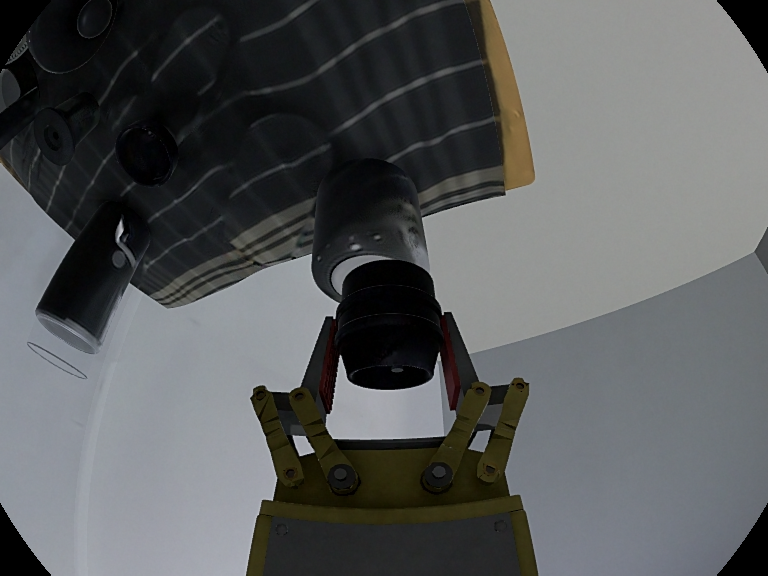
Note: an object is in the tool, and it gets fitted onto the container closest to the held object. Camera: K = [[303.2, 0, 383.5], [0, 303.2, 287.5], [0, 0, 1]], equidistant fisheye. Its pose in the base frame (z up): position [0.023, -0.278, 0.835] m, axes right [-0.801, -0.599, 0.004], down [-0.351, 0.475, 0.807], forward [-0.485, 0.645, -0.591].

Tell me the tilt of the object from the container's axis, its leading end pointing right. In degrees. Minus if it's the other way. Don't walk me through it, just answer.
-1
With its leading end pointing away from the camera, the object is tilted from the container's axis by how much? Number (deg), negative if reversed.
-1
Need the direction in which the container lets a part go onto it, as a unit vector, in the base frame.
[0.00, 0.00, -1.00]
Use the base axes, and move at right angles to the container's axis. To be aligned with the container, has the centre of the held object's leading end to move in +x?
yes
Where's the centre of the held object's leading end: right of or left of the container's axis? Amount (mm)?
right, 11.3 mm
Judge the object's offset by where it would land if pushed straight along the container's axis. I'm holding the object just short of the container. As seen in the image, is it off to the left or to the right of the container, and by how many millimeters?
To the right, 11.3 mm
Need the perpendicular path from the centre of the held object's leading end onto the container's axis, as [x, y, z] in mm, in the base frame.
[12.0, 2.7, 0.0]
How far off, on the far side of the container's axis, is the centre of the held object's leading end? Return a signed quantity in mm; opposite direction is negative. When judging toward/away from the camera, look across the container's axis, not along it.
4.9
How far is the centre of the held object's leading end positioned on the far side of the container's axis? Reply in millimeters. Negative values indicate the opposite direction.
4.9
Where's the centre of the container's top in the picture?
(370, 282)
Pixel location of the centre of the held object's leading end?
(388, 288)
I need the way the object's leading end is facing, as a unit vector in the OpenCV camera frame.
[-0.01, -0.82, 0.57]
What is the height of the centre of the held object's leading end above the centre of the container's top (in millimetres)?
1.3 mm
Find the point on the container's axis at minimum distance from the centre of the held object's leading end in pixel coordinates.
(370, 283)
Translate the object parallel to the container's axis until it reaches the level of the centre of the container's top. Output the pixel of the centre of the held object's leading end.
(388, 286)
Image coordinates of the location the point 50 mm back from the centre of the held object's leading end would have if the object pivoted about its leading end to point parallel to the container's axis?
(389, 360)
